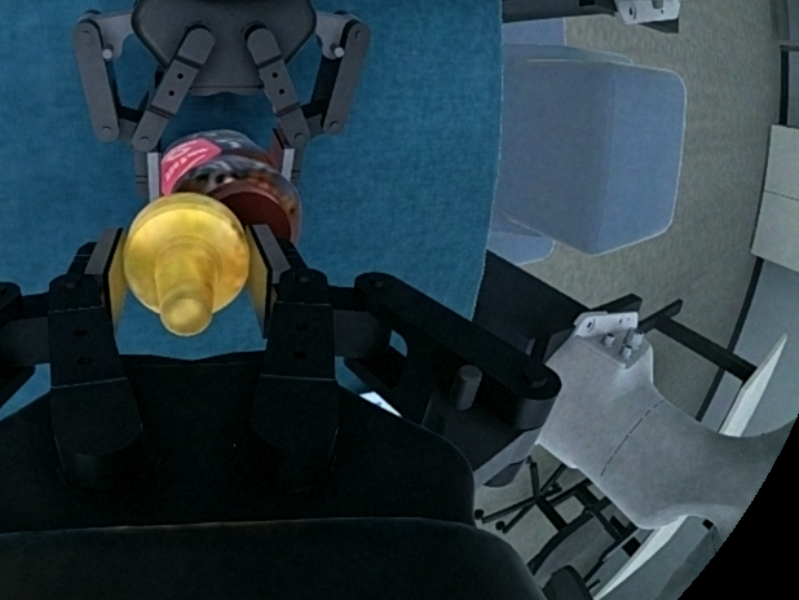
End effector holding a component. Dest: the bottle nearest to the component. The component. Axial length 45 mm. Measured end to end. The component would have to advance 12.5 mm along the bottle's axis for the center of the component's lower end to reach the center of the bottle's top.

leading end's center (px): (186, 249)
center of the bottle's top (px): (245, 238)
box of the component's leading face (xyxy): [127, 191, 245, 301]
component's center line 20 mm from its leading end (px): (186, 272)
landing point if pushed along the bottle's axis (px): (183, 237)

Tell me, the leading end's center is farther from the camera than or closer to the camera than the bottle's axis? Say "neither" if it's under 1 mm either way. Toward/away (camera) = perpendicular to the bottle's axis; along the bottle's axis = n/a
closer

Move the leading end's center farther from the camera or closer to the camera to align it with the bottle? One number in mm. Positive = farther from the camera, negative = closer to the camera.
9

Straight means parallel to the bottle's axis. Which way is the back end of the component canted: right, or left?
It's canted left.

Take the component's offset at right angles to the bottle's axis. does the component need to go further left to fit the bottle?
no
